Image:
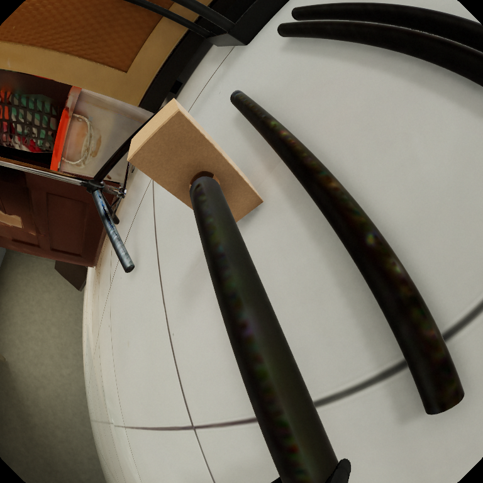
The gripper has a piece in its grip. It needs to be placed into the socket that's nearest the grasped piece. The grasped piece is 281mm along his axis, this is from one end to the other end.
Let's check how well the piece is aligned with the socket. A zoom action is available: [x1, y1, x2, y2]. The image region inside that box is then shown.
[150, 140, 280, 270]
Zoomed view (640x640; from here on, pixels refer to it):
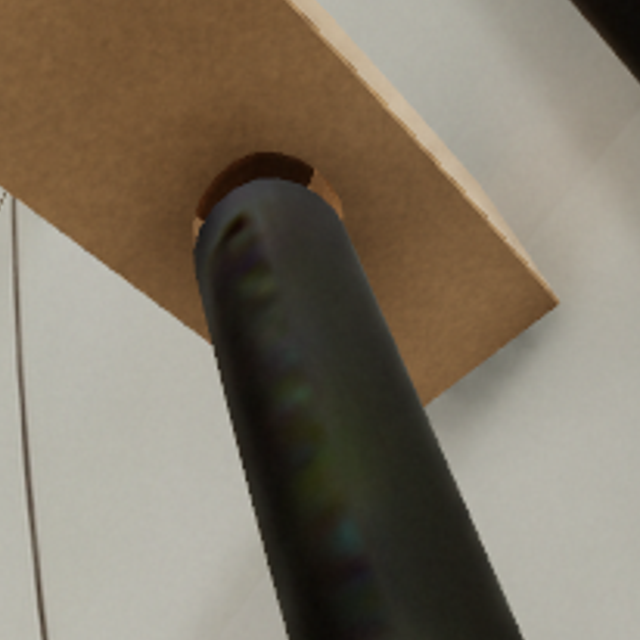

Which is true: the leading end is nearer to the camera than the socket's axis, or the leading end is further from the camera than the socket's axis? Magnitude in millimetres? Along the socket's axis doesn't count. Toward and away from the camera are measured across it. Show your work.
Leading end at (267, 247), socket at (265, 221)
Gap along the axis ≈ 9.2 mm
Pushed straight in, it lands at (251, 206)
Its miss has a component of 18.9 px nearer to the camera
Scale that way ≈ 6.83 px/mm
Offset = 18.9 / 6.83 = 2.8 mm
Answer: 2.8 mm nearer
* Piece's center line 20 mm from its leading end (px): (304, 357)
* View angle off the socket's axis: 34 degrees
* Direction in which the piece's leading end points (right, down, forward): [-0.30, -0.72, 0.63]
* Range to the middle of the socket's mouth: 13.5 cm
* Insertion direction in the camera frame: [-0.33, -0.71, 0.63]
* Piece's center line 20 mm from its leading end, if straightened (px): (309, 356)
